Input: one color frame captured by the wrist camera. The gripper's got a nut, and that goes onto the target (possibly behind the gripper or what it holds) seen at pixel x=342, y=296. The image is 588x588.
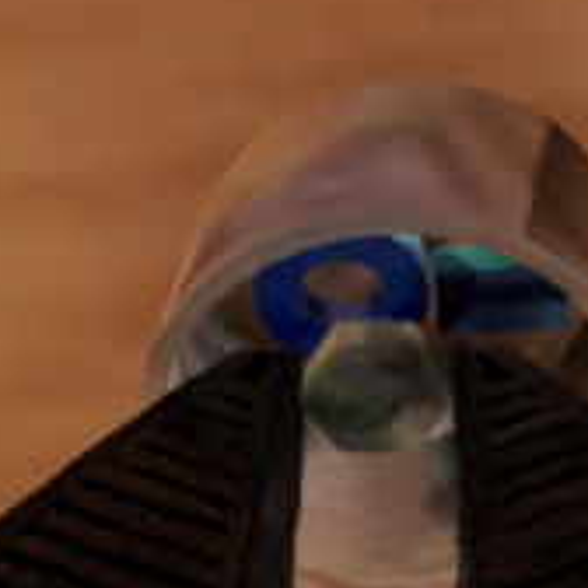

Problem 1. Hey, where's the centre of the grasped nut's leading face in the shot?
x=377, y=367

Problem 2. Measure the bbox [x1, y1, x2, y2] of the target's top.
[253, 224, 430, 364]

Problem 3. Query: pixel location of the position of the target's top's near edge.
x=343, y=224

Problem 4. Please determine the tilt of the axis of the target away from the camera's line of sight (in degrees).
38°

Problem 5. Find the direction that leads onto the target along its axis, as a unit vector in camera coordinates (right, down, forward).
[0.01, -0.65, 0.76]

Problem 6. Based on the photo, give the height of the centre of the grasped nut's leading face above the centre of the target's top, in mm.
7.0 mm

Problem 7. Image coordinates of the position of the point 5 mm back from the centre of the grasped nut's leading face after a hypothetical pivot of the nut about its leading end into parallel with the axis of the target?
x=376, y=404

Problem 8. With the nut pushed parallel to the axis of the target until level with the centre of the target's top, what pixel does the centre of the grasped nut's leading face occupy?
x=377, y=318

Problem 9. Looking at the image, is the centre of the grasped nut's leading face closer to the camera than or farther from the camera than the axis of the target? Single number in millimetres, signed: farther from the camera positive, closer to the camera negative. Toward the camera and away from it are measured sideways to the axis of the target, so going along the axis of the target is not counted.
2.4

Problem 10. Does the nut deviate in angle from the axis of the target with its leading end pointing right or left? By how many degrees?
Right, 1°

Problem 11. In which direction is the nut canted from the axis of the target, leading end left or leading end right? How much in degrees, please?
Right, 1°

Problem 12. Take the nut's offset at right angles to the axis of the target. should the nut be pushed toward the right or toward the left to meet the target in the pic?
toward the left
